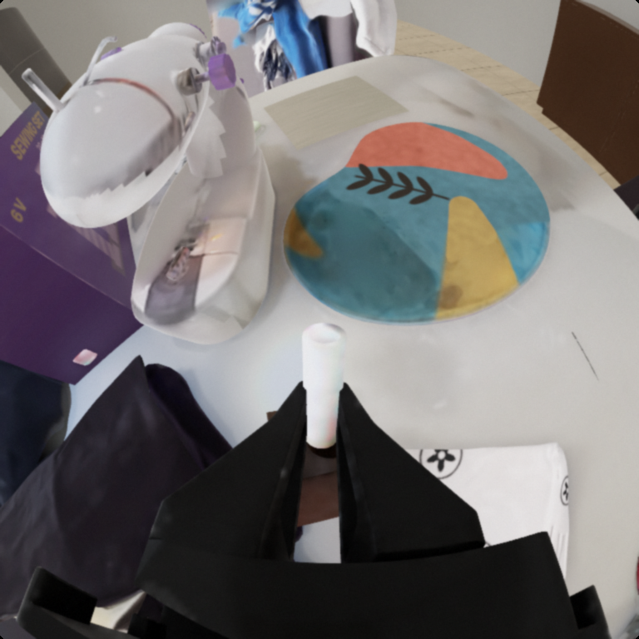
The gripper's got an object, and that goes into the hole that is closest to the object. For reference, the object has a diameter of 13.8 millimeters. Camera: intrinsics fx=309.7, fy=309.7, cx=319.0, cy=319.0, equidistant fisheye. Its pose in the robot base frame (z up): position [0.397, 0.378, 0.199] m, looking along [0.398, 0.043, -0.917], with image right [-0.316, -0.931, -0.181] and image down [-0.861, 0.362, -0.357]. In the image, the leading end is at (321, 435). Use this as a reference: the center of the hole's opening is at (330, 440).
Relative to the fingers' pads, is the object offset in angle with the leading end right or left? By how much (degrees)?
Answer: 0 degrees
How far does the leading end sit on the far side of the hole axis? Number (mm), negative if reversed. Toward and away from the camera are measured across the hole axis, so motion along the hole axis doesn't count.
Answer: +0.3
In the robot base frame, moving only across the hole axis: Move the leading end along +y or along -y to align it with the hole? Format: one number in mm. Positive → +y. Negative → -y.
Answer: -3.4
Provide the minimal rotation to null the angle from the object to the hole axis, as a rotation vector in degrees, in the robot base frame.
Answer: [1, 5, 2]
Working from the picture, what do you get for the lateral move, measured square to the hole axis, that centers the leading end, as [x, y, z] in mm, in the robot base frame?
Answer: [-1.4, -3.4, -0.4]
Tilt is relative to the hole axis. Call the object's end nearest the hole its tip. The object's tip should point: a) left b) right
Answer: b
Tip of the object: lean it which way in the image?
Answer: Right
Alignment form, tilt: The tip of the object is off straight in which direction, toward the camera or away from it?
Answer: The tip is off straight by 5° away from the camera.
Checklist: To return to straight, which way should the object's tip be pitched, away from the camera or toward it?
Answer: The tip should be pitched 5° toward the camera.
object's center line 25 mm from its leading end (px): (322, 392)
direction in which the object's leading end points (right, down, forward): [-0.02, 0.87, 0.50]
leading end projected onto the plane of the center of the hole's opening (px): (321, 440)
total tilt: 5 degrees
